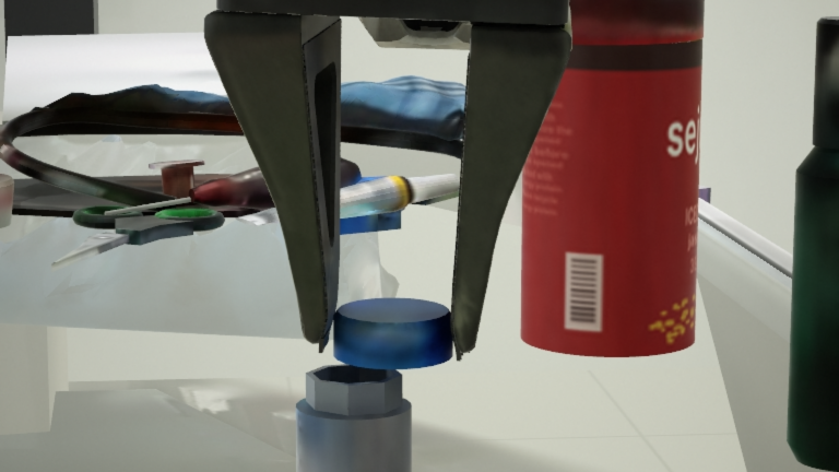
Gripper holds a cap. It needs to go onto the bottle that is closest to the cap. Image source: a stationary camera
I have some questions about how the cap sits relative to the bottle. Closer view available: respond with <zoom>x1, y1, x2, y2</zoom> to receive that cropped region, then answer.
<zoom>250, 212, 510, 472</zoom>
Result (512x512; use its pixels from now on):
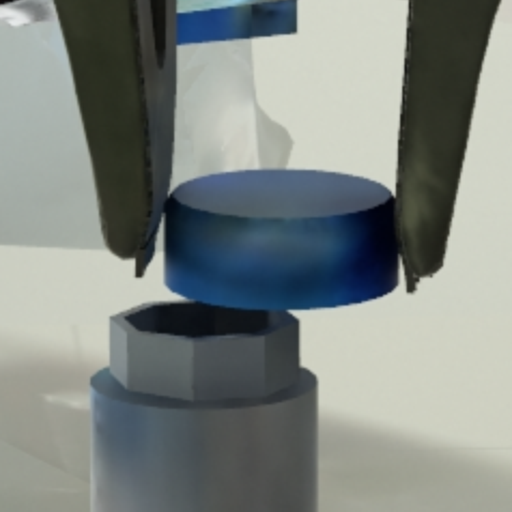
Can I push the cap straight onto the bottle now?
No. Move the cap 8 mm to the left and 5 mm toward the viewer. Then slide it straight on.
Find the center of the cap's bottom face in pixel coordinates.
[281, 280]
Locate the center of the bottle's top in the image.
[203, 317]
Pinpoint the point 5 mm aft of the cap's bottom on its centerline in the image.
[281, 236]
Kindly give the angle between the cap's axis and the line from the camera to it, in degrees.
76°
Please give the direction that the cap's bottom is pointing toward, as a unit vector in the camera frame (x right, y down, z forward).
[-0.01, 0.98, 0.19]
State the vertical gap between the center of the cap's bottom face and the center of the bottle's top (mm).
3 mm
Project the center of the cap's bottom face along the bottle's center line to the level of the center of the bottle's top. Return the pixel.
[281, 307]
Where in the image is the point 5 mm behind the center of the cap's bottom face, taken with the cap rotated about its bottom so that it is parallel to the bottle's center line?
[281, 235]
